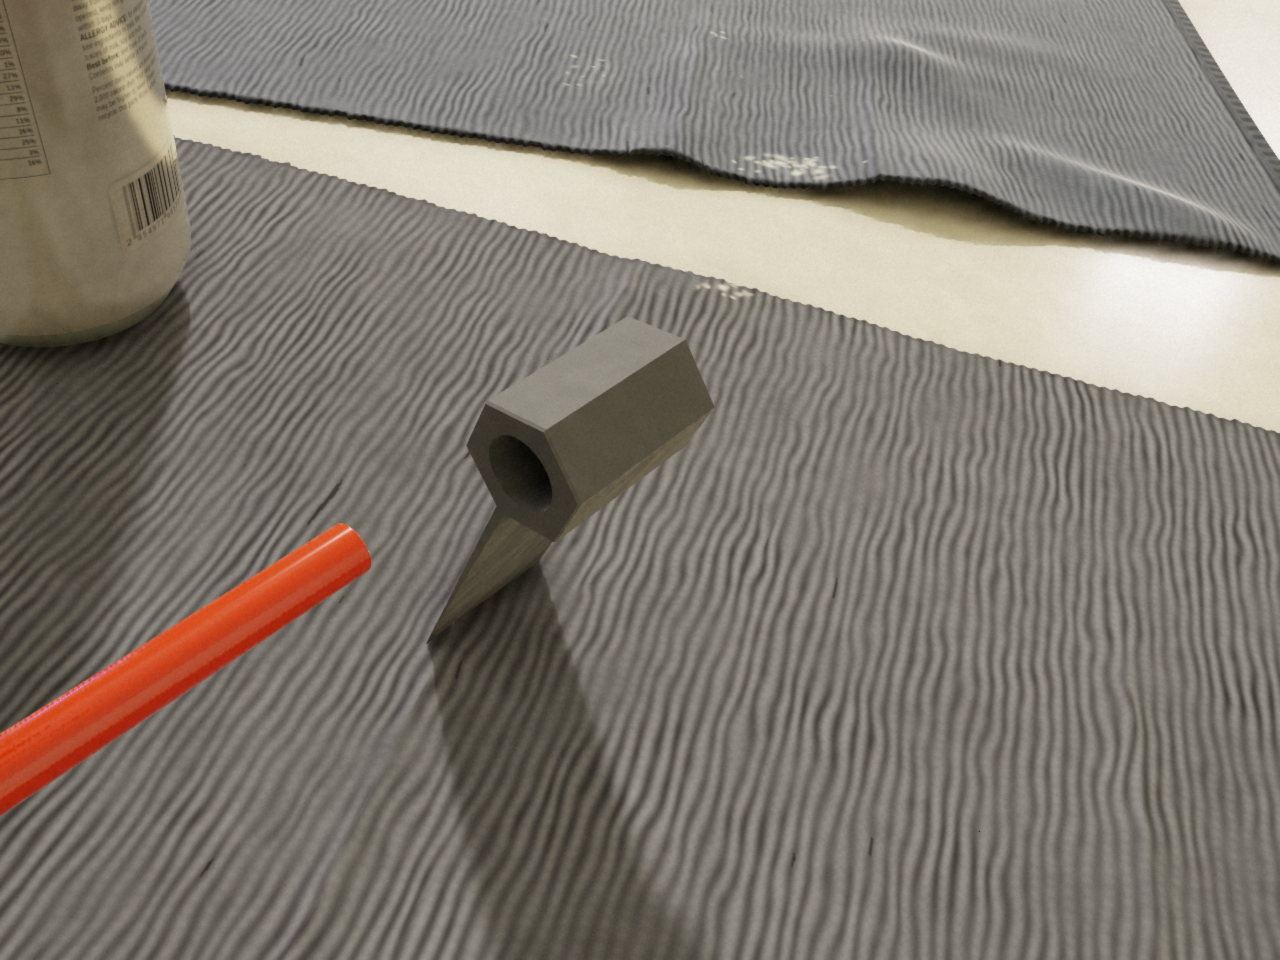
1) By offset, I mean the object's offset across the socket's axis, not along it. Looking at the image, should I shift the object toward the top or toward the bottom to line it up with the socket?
Shift it toward the bottom of the image.
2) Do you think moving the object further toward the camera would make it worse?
No
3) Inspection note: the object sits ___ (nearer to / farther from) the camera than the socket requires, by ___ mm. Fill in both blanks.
Farther from, 1.3 mm
